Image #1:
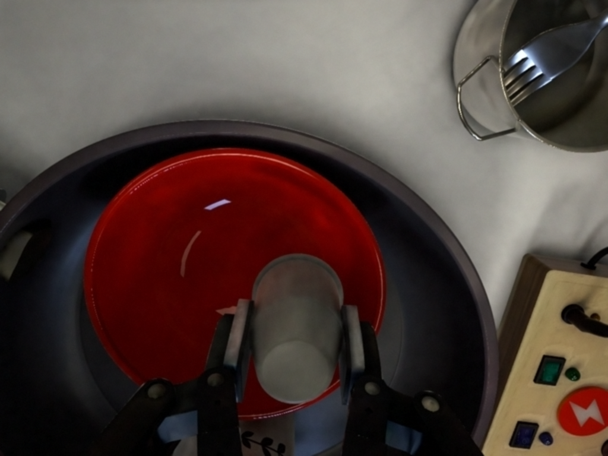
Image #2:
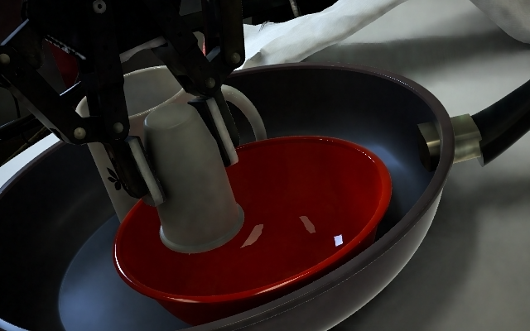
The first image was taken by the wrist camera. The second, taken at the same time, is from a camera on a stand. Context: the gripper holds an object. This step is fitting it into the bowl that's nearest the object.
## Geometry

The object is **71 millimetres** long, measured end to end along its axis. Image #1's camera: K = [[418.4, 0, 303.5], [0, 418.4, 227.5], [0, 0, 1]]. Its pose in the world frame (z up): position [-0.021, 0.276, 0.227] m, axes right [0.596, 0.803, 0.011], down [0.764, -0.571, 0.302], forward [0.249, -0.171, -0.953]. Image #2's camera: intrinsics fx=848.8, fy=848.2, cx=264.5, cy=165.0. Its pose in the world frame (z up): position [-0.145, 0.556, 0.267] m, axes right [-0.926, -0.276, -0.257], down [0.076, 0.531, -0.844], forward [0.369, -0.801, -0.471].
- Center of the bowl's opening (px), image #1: x=236, y=299
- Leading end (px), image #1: x=297, y=296
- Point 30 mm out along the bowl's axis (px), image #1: x=227, y=329
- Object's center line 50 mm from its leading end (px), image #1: x=295, y=343
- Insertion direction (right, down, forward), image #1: [-0.01, -0.30, 0.95]
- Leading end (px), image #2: x=202, y=227
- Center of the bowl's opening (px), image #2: x=248, y=207
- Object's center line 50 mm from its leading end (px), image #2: x=179, y=150
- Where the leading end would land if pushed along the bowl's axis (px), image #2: x=207, y=241
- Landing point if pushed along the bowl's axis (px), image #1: x=297, y=288
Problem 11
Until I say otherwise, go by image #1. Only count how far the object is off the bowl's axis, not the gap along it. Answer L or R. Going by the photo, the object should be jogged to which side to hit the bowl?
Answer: L
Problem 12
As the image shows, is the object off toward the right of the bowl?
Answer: Yes
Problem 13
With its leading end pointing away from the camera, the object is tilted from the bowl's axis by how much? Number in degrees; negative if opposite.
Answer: 5
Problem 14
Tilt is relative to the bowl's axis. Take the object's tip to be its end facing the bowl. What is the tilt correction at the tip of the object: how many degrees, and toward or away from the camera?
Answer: 5° toward the camera
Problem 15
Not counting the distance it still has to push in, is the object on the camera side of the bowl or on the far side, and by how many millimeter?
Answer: On the camera side, 12.2 mm.
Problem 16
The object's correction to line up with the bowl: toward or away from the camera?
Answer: Away
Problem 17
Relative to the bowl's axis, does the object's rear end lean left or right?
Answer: Left
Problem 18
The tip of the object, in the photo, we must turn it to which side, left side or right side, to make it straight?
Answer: left
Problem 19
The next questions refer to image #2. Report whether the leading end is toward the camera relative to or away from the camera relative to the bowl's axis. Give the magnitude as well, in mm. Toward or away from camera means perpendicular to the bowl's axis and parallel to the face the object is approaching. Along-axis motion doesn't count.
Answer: Toward, 20.0 mm
